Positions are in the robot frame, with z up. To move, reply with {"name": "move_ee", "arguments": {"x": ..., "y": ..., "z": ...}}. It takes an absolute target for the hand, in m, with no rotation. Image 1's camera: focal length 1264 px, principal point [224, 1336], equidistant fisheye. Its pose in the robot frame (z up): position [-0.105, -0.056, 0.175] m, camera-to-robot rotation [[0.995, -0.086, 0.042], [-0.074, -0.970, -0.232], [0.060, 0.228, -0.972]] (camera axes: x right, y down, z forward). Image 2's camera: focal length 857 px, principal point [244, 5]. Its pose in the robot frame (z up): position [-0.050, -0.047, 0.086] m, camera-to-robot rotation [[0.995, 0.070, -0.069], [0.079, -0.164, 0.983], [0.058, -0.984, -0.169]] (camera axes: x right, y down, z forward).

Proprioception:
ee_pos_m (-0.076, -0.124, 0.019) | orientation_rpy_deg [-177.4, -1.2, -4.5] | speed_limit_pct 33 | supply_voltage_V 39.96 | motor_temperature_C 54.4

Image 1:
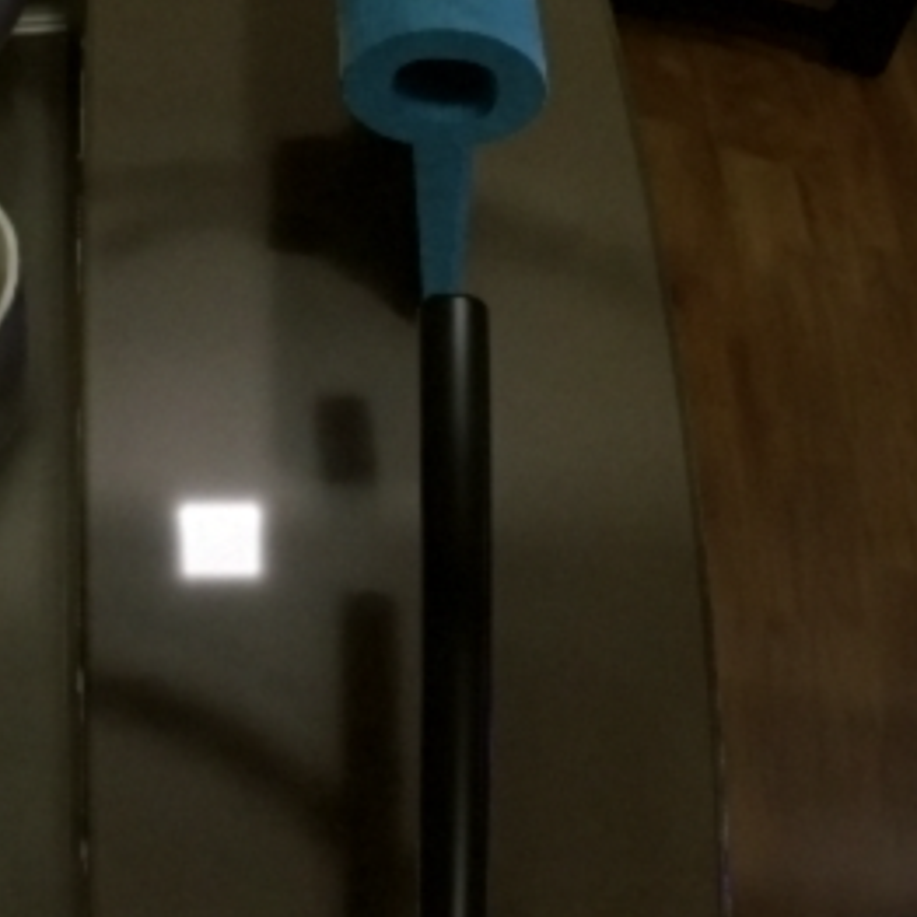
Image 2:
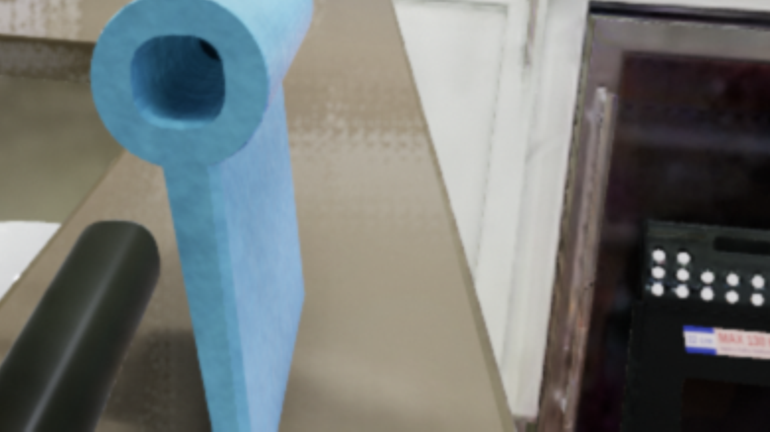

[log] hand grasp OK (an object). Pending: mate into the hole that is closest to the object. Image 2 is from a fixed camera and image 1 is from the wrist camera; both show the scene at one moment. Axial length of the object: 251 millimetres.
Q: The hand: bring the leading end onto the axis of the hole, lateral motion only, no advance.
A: {"name": "move_ee", "arguments": {"x": -0.078, "y": -0.124, "z": 0.029}}
